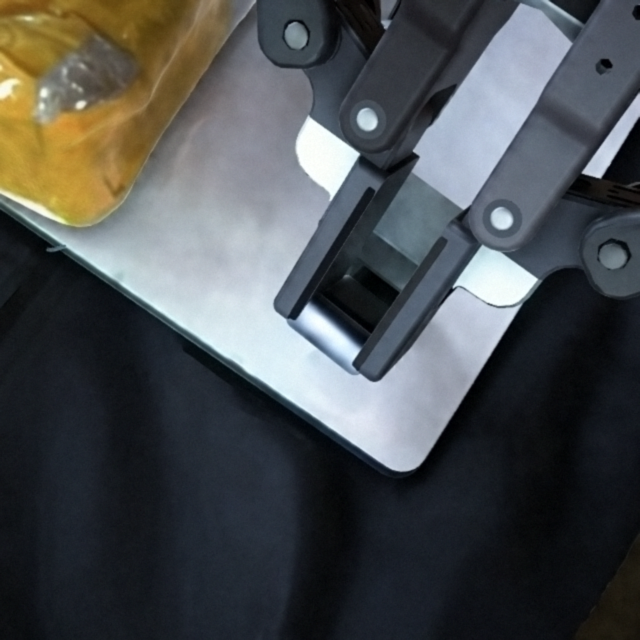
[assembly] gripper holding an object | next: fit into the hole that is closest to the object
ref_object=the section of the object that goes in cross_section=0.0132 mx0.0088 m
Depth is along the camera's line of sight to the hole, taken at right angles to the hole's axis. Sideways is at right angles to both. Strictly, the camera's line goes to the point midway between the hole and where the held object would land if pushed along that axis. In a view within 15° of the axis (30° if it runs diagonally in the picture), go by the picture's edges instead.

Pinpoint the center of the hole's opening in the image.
(373, 293)
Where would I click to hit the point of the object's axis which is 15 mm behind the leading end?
(340, 322)
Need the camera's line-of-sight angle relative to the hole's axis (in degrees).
42°
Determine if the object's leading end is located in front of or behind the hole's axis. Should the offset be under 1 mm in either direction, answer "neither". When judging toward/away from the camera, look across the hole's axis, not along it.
in front
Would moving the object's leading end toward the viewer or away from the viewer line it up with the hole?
away
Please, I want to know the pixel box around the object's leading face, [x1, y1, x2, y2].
[326, 271, 393, 336]
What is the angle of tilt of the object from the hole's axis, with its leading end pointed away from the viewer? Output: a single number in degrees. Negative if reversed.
22
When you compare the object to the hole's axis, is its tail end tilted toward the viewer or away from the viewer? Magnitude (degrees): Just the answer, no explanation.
toward, 22°
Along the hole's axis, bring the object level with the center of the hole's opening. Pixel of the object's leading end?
(381, 279)
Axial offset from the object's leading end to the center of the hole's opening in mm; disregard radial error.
10.9 mm
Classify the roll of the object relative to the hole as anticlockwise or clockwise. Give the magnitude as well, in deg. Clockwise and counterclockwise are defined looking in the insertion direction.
clockwise, 2°
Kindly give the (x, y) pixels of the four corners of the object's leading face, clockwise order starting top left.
(347, 271), (393, 307), (372, 336), (326, 300)
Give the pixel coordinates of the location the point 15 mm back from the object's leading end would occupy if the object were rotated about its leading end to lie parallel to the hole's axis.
(326, 340)
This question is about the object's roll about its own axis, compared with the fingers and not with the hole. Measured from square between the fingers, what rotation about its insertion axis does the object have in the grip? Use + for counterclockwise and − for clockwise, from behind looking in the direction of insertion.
-2°
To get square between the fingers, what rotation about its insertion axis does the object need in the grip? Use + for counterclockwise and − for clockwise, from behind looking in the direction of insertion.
2°
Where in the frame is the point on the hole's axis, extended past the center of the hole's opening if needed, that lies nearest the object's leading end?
(351, 317)
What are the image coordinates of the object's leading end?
(359, 303)
